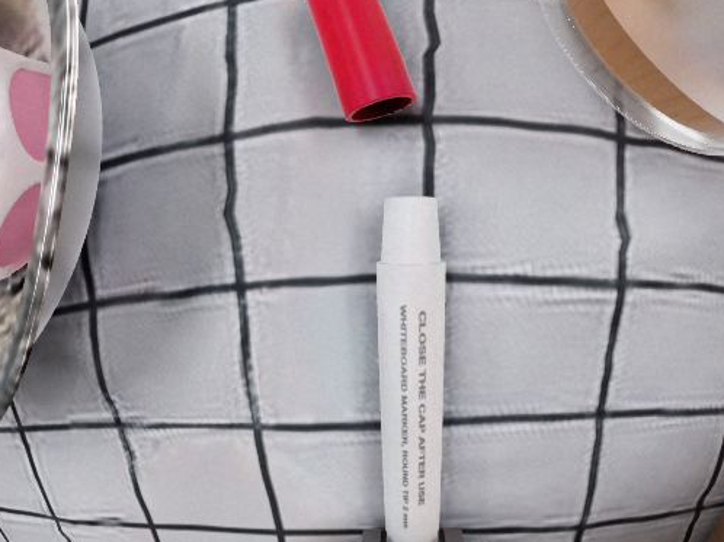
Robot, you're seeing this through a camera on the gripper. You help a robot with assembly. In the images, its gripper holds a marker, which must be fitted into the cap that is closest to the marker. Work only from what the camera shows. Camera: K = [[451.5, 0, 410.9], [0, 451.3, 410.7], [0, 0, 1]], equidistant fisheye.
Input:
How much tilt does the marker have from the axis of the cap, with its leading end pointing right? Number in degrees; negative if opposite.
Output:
17

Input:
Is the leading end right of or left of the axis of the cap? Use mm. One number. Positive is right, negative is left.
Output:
0

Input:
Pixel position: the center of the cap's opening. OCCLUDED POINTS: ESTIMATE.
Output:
(381, 108)

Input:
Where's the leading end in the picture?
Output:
(410, 197)

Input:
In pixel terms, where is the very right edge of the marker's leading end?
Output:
(437, 197)

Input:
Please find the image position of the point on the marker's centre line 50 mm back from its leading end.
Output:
(411, 412)

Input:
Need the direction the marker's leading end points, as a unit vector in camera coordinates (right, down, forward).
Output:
[0.00, -0.91, -0.41]

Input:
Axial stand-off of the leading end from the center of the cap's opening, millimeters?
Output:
21 mm

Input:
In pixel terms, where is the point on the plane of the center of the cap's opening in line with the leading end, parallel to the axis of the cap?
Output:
(380, 108)

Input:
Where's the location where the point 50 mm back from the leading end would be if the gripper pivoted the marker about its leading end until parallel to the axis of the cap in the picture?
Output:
(472, 404)
